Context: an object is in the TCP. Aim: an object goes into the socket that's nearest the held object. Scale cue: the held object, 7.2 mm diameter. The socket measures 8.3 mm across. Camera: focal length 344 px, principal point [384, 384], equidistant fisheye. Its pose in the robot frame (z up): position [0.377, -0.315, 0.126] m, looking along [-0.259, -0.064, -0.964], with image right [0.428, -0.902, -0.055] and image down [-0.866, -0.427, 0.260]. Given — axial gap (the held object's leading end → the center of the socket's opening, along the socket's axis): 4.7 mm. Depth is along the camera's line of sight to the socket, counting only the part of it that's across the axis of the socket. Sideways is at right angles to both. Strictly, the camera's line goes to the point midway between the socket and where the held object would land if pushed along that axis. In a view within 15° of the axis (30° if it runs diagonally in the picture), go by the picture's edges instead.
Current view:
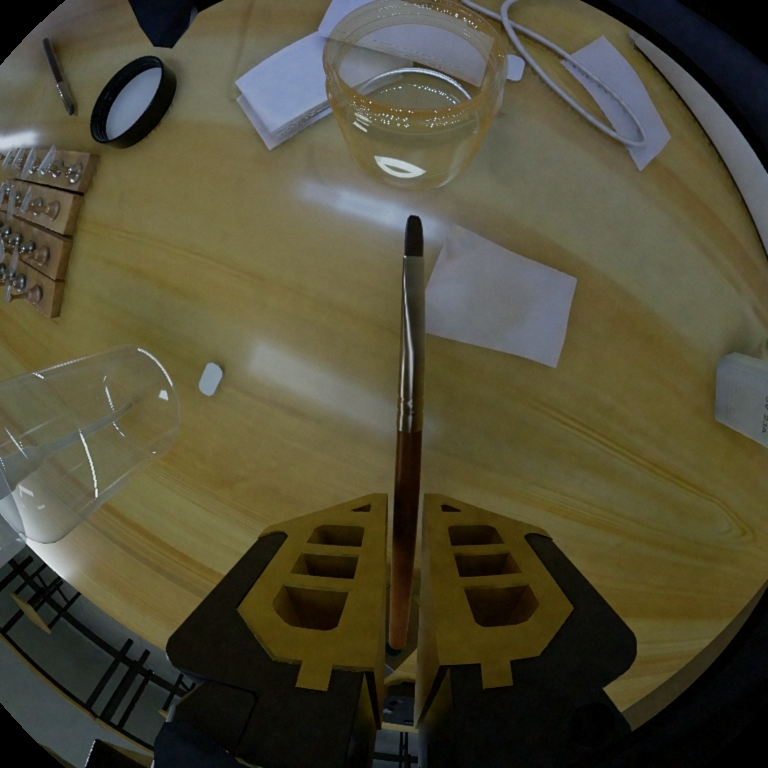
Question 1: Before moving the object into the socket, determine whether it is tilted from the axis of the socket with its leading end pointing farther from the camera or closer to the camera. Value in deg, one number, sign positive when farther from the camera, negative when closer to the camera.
+19.4
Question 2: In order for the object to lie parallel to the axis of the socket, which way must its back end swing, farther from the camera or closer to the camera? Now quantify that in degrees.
Farther, 19.4°
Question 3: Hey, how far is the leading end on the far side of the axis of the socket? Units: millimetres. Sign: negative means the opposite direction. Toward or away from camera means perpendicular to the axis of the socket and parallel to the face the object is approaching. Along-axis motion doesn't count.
0
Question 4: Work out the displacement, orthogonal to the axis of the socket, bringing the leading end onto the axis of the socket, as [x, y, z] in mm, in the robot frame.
[0.0, -0.2, -0.1]
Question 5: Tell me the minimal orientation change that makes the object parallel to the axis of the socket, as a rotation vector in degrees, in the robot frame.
[0, 5, -25]
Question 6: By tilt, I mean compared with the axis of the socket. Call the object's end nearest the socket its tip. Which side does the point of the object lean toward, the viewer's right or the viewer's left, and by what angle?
The viewer's right, 16.8°
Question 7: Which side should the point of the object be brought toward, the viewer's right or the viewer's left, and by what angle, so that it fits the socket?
The viewer's left, 16.8°
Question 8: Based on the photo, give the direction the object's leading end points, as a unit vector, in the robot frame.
[-0.90, -0.42, -0.09]
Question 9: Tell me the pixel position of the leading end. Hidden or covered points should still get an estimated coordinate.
[397, 644]
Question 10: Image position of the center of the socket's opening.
[392, 648]
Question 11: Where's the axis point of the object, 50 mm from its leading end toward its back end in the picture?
[401, 579]
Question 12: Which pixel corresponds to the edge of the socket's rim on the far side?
[398, 643]
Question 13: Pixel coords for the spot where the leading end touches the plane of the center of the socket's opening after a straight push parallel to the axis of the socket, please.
[392, 648]
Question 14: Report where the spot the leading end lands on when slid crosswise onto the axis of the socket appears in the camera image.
[397, 644]
